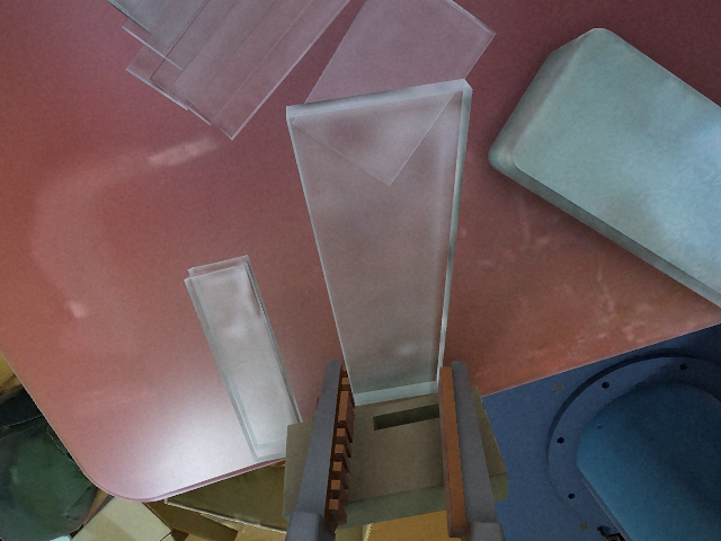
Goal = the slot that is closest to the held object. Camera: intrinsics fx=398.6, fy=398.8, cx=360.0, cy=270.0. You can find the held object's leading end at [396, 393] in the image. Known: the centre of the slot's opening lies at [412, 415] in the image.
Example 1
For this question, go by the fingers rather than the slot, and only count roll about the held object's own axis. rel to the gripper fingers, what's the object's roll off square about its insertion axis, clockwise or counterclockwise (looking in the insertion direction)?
counterclockwise

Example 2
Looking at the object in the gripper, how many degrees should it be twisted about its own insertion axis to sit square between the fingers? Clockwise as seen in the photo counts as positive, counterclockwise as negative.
11°

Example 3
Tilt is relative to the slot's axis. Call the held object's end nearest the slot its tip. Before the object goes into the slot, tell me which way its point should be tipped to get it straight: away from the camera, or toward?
Toward

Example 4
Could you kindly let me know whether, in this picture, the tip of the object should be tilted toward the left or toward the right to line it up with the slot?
The tip should be tilted toward the right.

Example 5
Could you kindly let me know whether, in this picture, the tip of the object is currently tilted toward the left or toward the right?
The tip is tilted toward the left.

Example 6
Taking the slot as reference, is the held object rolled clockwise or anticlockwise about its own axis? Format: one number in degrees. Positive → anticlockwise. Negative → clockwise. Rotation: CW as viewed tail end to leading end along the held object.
1
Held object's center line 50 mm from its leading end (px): [388, 286]
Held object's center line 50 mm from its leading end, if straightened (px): [356, 276]
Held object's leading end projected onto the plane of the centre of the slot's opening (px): [404, 417]
